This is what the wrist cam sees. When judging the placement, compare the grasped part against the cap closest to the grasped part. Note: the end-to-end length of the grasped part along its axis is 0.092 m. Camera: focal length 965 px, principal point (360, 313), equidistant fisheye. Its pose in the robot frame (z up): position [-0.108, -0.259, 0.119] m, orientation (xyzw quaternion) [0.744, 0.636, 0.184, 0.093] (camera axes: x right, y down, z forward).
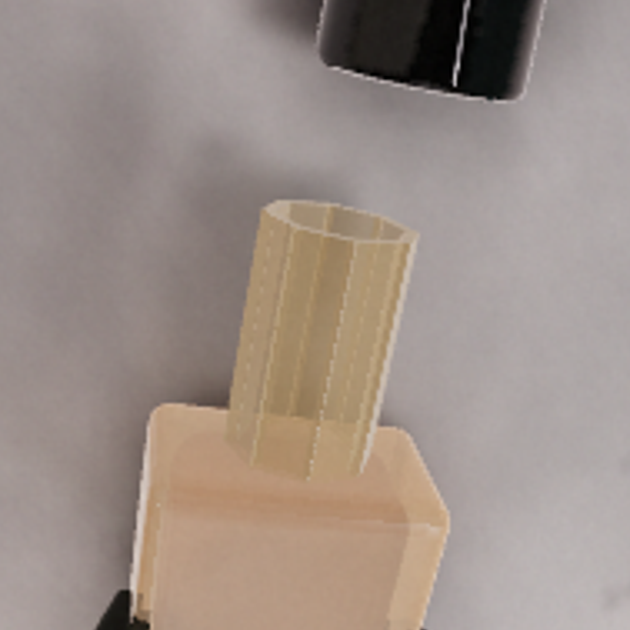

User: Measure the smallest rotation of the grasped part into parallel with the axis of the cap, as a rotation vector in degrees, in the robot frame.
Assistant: [1, 2, 1]
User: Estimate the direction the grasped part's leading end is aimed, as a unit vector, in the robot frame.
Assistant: [-0.94, 0.33, -0.04]
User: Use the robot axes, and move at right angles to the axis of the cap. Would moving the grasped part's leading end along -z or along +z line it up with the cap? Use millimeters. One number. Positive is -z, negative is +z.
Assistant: -0.6
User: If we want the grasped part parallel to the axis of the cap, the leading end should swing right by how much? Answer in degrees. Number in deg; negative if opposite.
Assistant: -1
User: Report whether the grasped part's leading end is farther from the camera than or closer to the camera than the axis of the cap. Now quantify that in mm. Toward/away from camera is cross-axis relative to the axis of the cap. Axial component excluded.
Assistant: Unclear from this view: probably between 3.0 mm closer and 11.0 mm farther. I'd look again from closer, or from another side.
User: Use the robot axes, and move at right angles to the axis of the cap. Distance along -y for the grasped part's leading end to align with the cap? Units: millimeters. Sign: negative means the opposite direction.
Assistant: -4.7
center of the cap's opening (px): (418, 79)
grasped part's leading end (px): (341, 221)
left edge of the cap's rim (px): (329, 62)
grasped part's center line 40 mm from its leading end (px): (278, 548)
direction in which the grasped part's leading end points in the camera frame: [0.19, -0.93, -0.30]
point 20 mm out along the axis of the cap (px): (381, 265)
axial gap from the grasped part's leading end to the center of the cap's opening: 15.9 mm
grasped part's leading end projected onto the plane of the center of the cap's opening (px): (370, 70)
